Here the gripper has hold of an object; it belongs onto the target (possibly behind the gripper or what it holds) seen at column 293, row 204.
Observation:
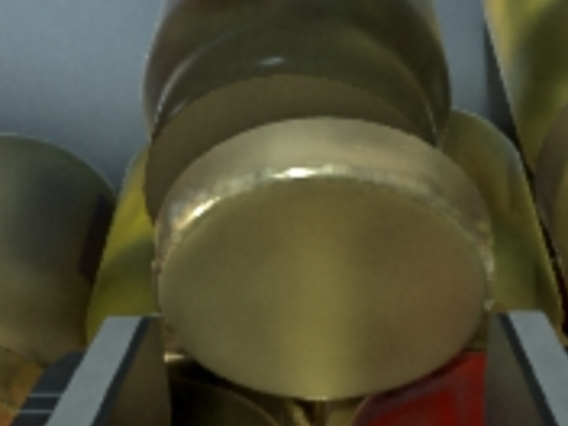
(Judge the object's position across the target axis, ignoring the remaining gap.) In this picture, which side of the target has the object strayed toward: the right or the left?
It has strayed toward the right.
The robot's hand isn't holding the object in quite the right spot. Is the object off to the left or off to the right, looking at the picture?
It's off to the right.
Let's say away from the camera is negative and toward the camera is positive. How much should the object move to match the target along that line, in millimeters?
+9.5 mm
